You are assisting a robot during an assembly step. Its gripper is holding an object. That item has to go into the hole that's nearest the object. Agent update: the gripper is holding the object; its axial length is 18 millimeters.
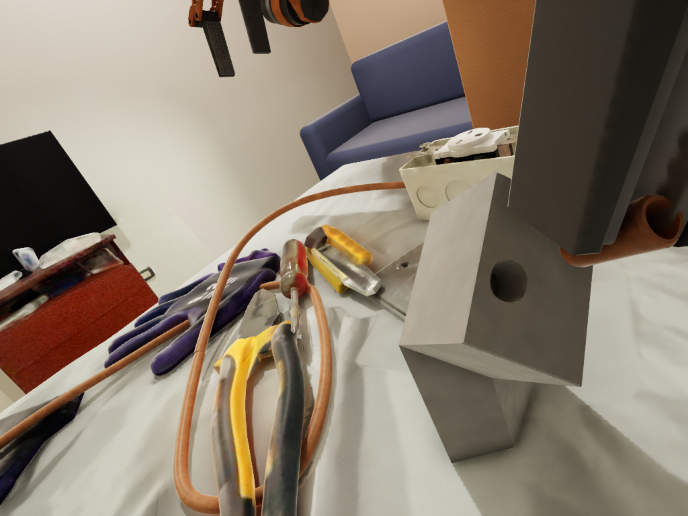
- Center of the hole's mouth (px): (508, 280)
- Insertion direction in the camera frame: [-0.29, 0.22, 0.93]
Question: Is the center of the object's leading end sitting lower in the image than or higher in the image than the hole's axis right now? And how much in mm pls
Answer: 3.3 mm higher
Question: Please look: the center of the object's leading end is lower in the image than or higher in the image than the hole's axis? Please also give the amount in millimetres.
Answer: 3.3 mm higher
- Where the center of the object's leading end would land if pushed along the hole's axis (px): (499, 268)
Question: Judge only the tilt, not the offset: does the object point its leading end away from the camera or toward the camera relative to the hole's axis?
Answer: Away
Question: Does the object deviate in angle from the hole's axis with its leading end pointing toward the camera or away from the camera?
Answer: Away
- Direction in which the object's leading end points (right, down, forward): [-0.17, 0.21, 0.96]
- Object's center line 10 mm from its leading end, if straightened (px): (624, 231)
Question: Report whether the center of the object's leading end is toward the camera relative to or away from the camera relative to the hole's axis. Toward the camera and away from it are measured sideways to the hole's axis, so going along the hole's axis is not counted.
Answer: Toward
